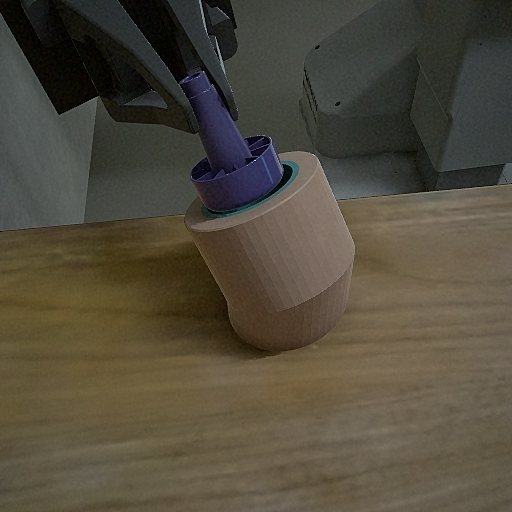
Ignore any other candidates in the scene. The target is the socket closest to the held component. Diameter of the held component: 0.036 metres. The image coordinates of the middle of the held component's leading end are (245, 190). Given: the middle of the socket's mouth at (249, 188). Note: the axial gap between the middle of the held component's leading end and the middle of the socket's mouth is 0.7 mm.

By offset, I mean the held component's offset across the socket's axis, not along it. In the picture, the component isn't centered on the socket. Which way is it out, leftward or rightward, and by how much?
Leftward, 1.8 mm
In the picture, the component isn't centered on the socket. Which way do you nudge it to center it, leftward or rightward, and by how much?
Rightward, 1.8 mm
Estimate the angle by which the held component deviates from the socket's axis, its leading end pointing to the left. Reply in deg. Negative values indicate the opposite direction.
0.6
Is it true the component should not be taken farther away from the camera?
No
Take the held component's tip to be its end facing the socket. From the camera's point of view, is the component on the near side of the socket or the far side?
The near side.
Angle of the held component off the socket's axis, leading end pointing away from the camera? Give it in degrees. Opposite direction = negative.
0.9
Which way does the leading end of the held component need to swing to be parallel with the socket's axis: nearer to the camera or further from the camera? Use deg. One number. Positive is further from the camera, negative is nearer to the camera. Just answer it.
-0.9
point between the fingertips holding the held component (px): (212, 113)
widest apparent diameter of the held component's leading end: 84 px
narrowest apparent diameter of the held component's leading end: 30 px
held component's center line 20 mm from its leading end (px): (225, 147)
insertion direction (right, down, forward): [0.41, 0.81, 0.43]
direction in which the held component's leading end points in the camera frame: [0.40, 0.80, 0.44]
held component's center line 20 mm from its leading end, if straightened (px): (224, 147)
